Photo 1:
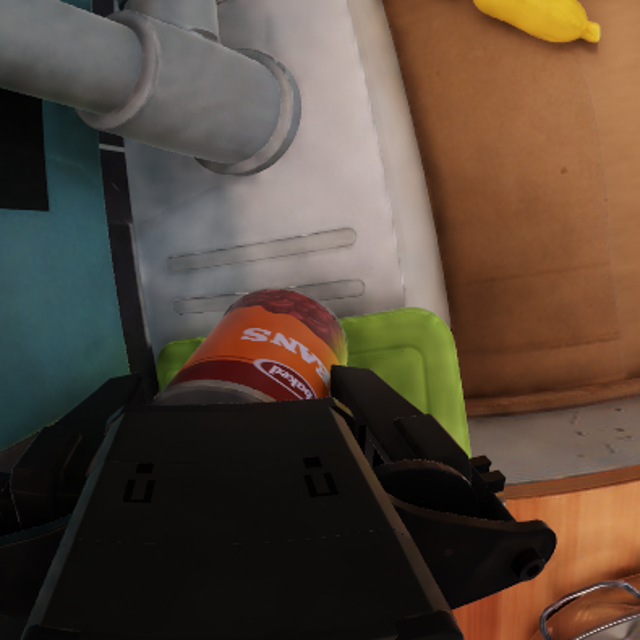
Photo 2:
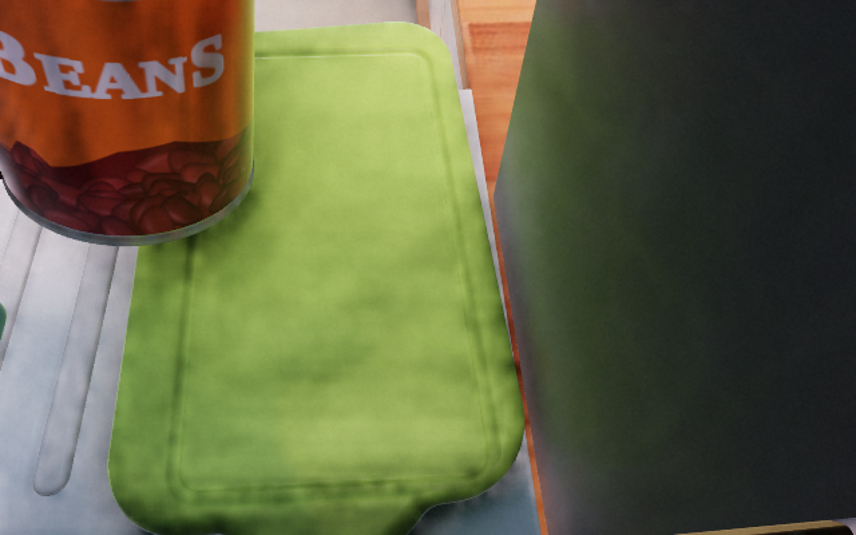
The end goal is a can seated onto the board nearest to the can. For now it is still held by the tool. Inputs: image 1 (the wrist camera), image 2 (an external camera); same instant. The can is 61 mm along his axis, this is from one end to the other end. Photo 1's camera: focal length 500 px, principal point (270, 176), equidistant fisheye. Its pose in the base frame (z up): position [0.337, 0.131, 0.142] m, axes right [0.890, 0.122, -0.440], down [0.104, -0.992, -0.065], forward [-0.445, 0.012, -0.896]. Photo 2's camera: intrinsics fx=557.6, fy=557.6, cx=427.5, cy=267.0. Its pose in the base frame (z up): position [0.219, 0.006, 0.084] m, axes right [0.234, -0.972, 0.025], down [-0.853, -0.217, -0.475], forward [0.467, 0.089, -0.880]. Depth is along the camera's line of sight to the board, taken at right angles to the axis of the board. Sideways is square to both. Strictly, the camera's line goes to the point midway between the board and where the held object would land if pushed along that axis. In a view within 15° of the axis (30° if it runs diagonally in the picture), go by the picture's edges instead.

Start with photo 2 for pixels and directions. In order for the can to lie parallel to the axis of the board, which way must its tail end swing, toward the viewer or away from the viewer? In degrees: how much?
Toward, 3°
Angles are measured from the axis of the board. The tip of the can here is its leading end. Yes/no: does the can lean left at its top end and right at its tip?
no
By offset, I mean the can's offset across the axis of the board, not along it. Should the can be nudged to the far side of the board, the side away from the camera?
No
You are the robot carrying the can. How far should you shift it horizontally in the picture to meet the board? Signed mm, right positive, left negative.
+26.6 mm
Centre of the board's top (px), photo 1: (284, 429)
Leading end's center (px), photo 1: (281, 348)
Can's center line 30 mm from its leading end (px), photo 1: (259, 395)
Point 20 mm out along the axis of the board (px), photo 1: (259, 450)
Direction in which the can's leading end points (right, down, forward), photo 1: [0.23, -0.13, 0.96]
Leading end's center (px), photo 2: (138, 163)
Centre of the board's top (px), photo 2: (316, 224)
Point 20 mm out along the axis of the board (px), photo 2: (299, 164)
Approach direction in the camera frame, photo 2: [-0.03, 0.47, 0.88]
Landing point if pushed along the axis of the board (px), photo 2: (159, 194)
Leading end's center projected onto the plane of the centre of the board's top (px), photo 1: (294, 341)
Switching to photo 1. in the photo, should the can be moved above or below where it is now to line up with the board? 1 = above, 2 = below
2
